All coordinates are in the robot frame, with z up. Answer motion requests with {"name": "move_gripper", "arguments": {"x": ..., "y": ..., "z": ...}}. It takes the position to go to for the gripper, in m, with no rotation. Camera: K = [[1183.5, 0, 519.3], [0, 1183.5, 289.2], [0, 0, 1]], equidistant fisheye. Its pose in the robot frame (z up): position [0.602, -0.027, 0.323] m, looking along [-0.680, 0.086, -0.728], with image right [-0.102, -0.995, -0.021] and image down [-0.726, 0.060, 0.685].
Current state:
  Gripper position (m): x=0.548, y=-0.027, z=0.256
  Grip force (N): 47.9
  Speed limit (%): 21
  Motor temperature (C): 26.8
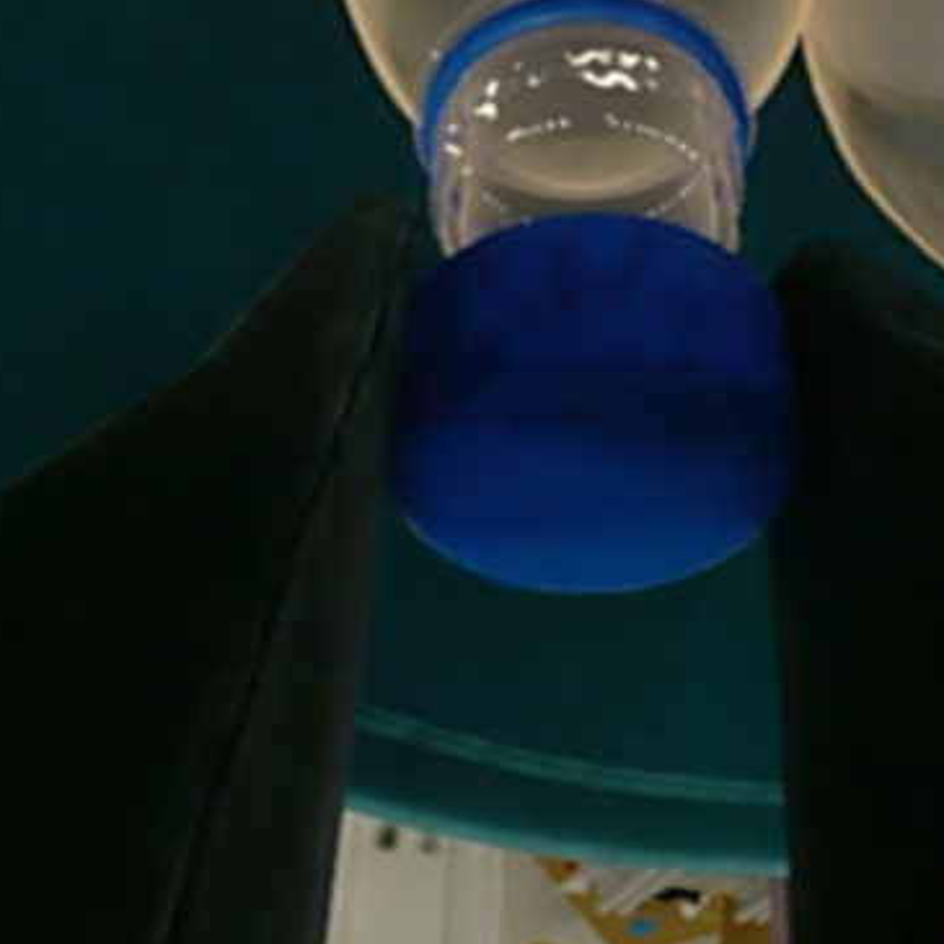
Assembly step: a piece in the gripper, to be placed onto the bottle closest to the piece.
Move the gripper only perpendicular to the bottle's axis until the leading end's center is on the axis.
{"name": "move_gripper", "arguments": {"x": 0.550, "y": -0.027, "z": 0.256}}

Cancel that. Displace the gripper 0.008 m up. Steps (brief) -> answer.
Now at x=0.548, y=-0.027, z=0.256
Move by x=0.000, y=0.000, z=0.008
x: 0.548 + 0.000 = 0.548
y: -0.027 + 0.000 = -0.027
z: 0.256 + 0.008 = 0.264
Final answer: {"name": "move_gripper", "arguments": {"x": 0.548, "y": -0.027, "z": 0.264}}
